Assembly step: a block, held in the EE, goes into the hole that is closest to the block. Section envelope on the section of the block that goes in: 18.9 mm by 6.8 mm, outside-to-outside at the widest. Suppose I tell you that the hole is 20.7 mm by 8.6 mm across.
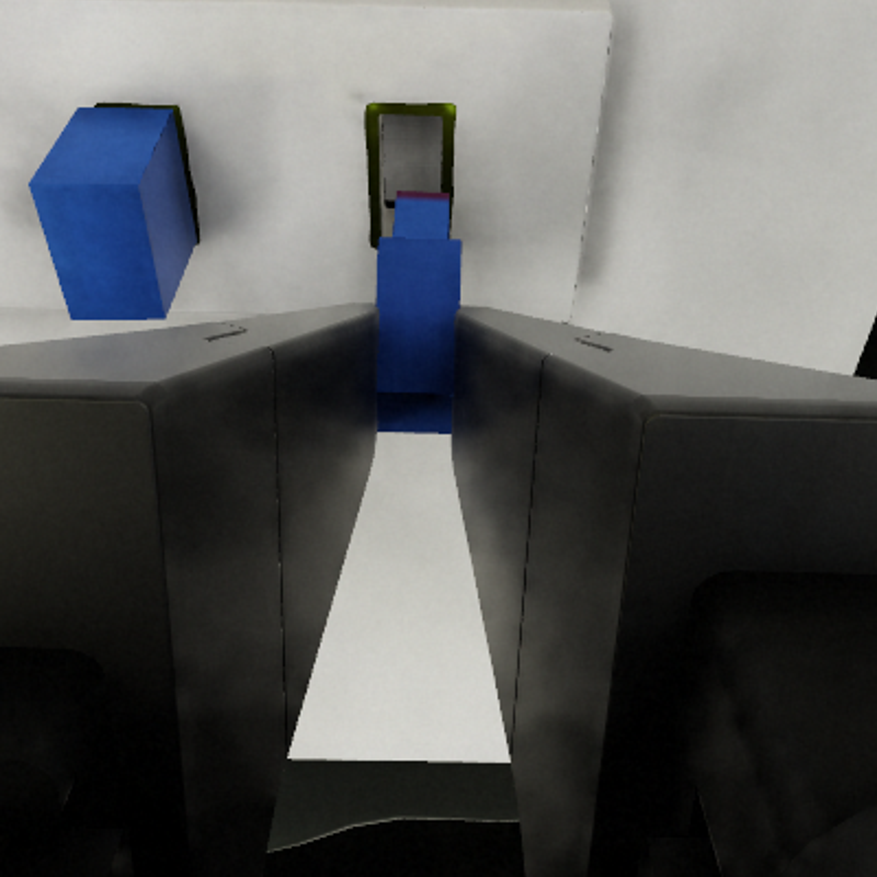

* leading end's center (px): (421, 238)
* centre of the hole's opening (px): (410, 181)
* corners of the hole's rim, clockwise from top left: (377, 113), (443, 115), (440, 243), (380, 242)
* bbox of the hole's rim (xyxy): [377, 113, 443, 243]
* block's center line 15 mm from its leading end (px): (417, 332)
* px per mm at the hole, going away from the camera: 6.2
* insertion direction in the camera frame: [0.01, -0.62, 0.79]
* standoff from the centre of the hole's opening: 7.4 mm
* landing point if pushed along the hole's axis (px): (422, 207)
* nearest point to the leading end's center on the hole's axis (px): (408, 212)
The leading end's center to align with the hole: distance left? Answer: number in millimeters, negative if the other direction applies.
1.9
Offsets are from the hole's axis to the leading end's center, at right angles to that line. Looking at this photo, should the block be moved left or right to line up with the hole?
It should be moved left.
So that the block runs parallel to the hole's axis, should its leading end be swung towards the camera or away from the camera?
away
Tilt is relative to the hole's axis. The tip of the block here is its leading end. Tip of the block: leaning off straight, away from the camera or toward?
Toward
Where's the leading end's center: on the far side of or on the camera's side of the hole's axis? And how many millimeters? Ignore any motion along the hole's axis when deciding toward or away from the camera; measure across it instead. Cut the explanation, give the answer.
4.1 mm to the far side
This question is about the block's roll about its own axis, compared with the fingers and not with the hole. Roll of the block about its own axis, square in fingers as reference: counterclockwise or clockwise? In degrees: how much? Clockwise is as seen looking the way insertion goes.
1° clockwise
